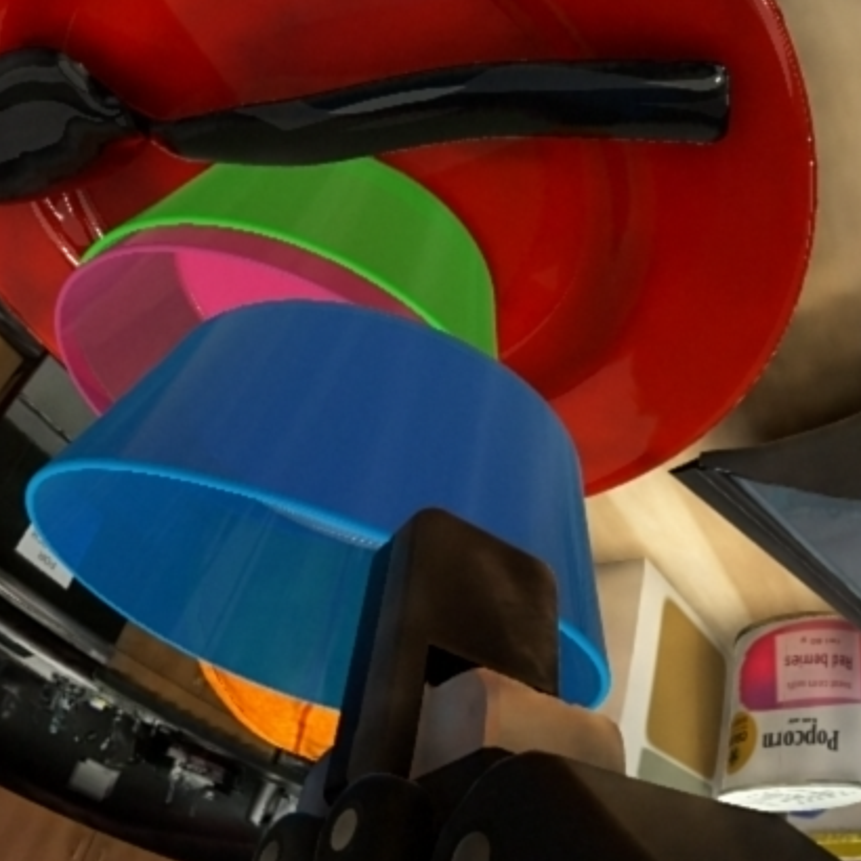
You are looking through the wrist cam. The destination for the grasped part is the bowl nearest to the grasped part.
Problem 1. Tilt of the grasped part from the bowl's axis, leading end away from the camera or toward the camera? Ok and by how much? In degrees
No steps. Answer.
Away, 1°

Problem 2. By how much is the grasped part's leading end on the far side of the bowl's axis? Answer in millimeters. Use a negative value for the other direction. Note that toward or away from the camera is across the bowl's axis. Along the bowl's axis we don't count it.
-18

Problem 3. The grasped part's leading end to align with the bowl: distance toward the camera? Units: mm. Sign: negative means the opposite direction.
-18

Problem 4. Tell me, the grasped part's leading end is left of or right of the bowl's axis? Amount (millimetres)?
Right, 26 mm

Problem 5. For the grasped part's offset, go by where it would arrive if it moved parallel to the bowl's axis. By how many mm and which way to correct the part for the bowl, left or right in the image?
26 mm left

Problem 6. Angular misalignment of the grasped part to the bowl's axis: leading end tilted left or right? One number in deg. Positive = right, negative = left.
-1

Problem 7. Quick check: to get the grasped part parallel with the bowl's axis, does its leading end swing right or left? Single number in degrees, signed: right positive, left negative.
1

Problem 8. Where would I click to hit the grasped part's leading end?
[368, 446]

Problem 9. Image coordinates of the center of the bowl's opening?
[259, 426]

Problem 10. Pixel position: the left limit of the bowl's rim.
[62, 331]

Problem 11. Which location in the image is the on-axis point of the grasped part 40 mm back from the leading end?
[313, 602]

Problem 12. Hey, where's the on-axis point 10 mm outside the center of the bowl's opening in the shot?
[244, 458]

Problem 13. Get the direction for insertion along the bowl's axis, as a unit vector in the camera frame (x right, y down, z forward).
[0.27, -0.67, 0.69]

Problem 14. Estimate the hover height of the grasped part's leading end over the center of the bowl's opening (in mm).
3 mm

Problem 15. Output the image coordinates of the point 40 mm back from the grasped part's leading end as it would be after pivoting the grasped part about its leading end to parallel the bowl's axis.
[310, 602]

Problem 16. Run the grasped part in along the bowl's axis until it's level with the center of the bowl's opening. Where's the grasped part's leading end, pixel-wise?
[373, 434]

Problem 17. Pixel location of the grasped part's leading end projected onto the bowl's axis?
[254, 436]

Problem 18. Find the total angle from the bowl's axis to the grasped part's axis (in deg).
1°
